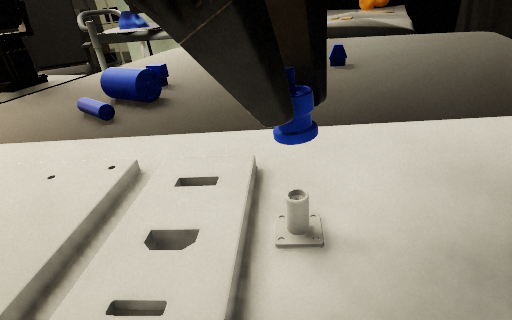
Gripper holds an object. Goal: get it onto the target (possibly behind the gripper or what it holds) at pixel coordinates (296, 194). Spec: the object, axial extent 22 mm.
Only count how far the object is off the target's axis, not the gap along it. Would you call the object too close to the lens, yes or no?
No

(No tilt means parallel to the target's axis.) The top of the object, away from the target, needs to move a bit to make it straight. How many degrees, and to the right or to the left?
4° to the right

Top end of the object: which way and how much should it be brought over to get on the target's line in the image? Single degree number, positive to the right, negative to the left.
4°
